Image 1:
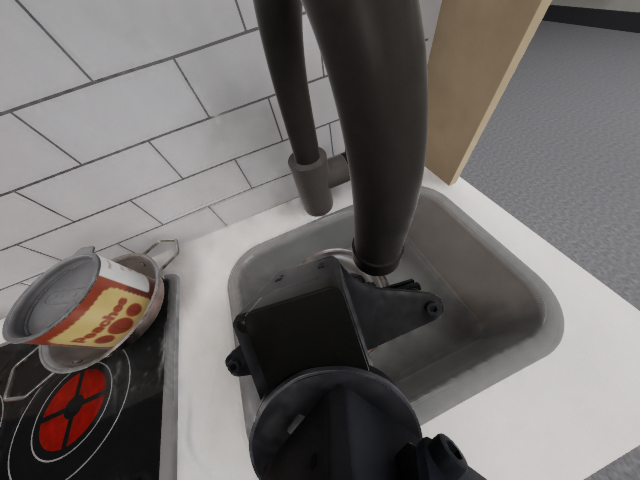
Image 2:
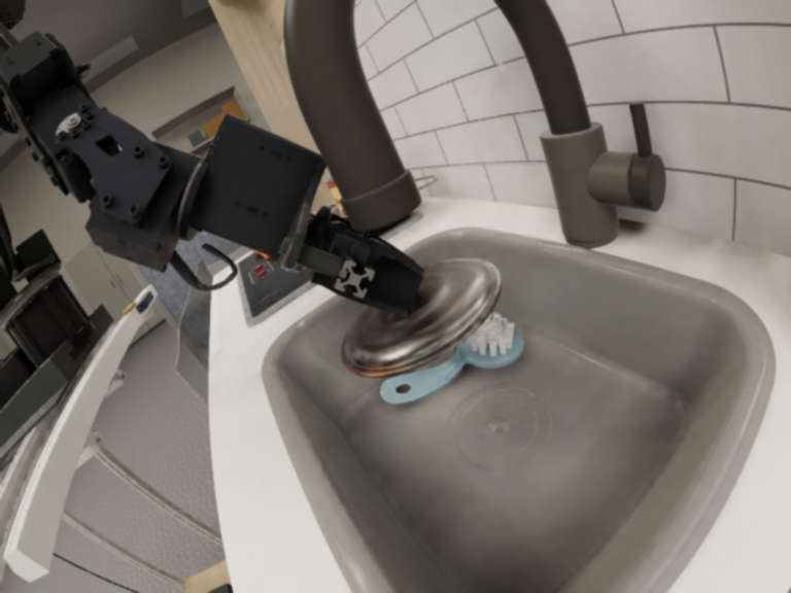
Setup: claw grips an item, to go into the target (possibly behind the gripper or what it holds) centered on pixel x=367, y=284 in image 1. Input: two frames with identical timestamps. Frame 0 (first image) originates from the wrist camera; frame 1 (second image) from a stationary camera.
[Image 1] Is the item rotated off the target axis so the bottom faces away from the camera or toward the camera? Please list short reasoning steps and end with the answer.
Bottom at (334, 299)
10 mm back along its center line: (332, 296)
If it were straight, that would be at (333, 295)
The difference has a component of 1.3 px toward the camera
At about 1.27 px/mm, that's 1.3 / 1.27 = 1.0 mm
Its rear end leans asin(1.0 / 10) = 6° that way, so its bottom points away from the camera
Answer: Away

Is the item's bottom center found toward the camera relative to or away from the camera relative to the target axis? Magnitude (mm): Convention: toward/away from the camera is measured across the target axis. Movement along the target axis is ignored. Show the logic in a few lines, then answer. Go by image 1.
Image 1: bottom at (334, 299), target at (367, 284)
Image 2: bottom at (417, 311), target at (462, 341)
Let g be the gap along the axis, d the offset away from image 1's camera, and s the offset to the right in image 1
s ≈ -28.5 mm
In image 1 it looks -16.2 mm out along the axis: 0.35 g + 0.91 d + 0.21 s = -16.2
In image 2 it looks 22.3 mm out along the axis: 0.77 g + 0.04 d - 0.63 s = 22.3
Solving: g = 6.4 mm, d = -13.7 mm
Answer: 13.7 mm toward

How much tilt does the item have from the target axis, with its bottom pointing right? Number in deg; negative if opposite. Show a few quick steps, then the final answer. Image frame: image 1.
Bottom at (334, 299)
10 mm back along its center line: (332, 296)
If it were straight, that would be at (333, 295)
The difference has a component of 1.1 px left
At about 1.27 px/mm, that's 1.1 / 1.27 = 0.9 mm
Its rear end leans asin(0.9 / 10) = 5° that way, so its bottom points right
Answer: 5

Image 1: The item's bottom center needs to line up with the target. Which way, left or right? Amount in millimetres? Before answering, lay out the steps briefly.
Bottom at (334, 299), target at (367, 284)
Gap along the axis ≈ 6.2 mm
Pushed straight in, it lands at (335, 301)
Its miss has a component of 33.4 px left
Scale that way ≈ 1.17 px/mm
Offset = 33.4 / 1.17 = 28.5 mm
Answer: 28.5 mm right
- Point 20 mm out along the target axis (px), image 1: (368, 275)
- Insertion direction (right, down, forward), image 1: [0.16, 0.54, 0.83]
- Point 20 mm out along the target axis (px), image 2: (448, 306)
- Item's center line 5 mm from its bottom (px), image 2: (413, 304)
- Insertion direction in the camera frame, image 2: [0.39, 0.79, 0.47]
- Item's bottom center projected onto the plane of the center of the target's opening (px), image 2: (422, 320)

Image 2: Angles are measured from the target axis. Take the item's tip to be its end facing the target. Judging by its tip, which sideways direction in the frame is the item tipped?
Right

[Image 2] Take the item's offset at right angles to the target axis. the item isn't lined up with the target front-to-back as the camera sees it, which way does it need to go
forward, toward the camera
